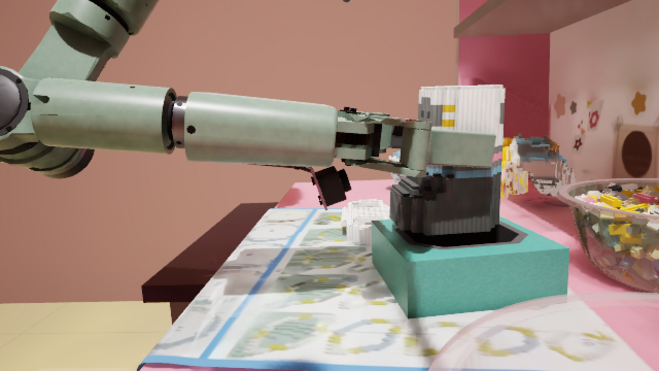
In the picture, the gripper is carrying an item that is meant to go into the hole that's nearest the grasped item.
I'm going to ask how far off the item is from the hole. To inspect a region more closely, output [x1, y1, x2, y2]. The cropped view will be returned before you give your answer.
[310, 40, 590, 320]
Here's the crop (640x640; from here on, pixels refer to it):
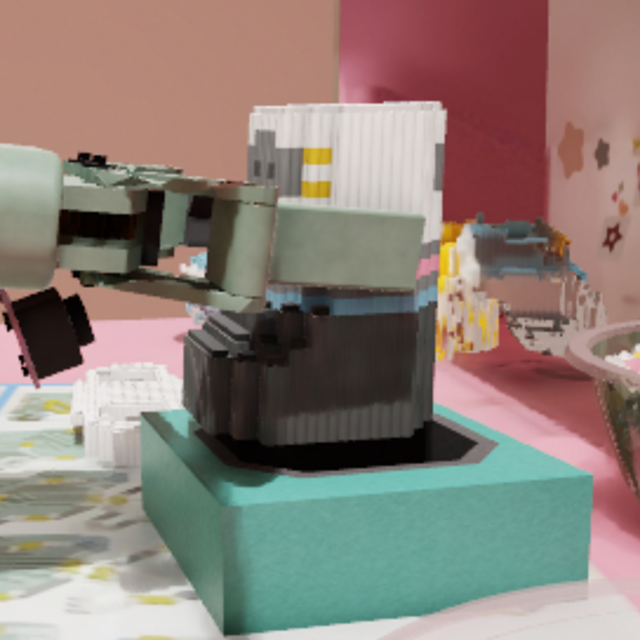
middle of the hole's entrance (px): (339, 437)
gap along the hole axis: 7 mm
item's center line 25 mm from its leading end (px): (305, 341)
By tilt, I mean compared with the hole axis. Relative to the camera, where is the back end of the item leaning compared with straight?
Toward the camera
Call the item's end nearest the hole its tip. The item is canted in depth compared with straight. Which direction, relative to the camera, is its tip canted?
Away from the camera
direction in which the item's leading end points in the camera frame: [0.02, 0.97, 0.22]
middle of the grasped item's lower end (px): (302, 411)
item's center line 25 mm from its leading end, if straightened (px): (302, 340)
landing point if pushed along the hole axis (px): (302, 432)
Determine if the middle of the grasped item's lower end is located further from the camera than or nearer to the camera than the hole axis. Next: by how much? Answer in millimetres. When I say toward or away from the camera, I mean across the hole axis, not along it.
Hard to tell from this view: probably between 0 mm and 12 mm further. I'd look again from closer, or from another side.
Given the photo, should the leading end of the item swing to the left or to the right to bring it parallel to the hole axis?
right
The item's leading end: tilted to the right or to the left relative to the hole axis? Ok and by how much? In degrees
left, 2 degrees
